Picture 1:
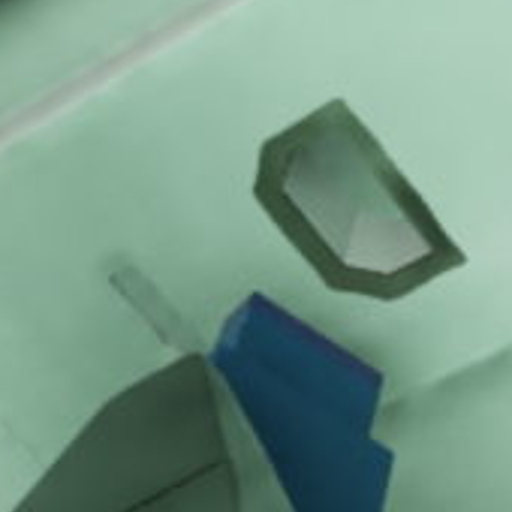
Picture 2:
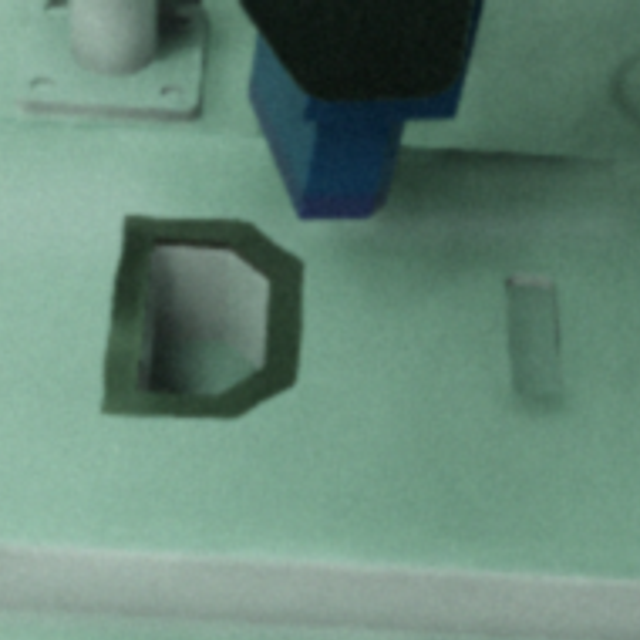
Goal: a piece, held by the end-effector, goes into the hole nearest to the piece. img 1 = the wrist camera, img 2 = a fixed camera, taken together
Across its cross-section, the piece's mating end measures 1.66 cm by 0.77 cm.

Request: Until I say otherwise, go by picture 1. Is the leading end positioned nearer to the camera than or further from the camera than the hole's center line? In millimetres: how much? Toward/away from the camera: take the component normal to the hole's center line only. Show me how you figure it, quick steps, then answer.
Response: Picture 1: leading end at (299, 352), hole at (347, 211)
Picture 2: leading end at (318, 154), hole at (206, 316)
Let g be the gap along the axis, d the offset away from picture 1's camera, and s the offset to the right in picture 1
s ≈ -0.6 mm
In picture 1 it looks 15.4 mm out along the axis: 0.56 g + 0.83 d = 15.4
In picture 2 it looks 8.6 mm across the axis (right is positive): 0.79 d - 0.61 s = 8.6
Solving: g = 12.1 mm, d = 10.4 mm
Answer: 10.4 mm further

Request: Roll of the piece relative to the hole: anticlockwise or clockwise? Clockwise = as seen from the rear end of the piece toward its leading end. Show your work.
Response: Across its leading end, its midline runs from (234, 310) to (362, 393)
Matched to the hole, that would run from (252, 299) to (345, 403)
So it's rolled about 18° anticlockwise
Answer: anticlockwise

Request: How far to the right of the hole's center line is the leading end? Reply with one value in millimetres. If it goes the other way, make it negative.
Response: -0.6

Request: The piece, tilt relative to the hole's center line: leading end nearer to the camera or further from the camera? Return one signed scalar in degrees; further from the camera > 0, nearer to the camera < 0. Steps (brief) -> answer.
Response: If it were straight, the piece would be seen about 40° from end-on
It's seen about 47° from end-on
Its rear end leans 47 - 40 = 7° further from the camera, so its leading end points nearer to the camera
Answer: -7
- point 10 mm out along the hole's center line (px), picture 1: (332, 263)
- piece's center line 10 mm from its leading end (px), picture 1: (277, 424)
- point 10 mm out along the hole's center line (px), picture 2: (208, 221)
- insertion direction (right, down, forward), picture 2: [-0.06, 0.63, 0.77]
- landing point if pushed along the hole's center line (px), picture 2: (310, 271)
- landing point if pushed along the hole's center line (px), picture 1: (320, 284)

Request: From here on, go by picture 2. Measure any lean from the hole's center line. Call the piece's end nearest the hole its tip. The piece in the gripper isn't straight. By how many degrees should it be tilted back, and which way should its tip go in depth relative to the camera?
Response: 4°, tip away from the camera

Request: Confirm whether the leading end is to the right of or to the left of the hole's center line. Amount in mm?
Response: 8.4 mm right

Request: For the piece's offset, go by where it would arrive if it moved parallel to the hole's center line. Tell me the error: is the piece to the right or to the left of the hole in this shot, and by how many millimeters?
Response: To the right, 8.4 millimeters
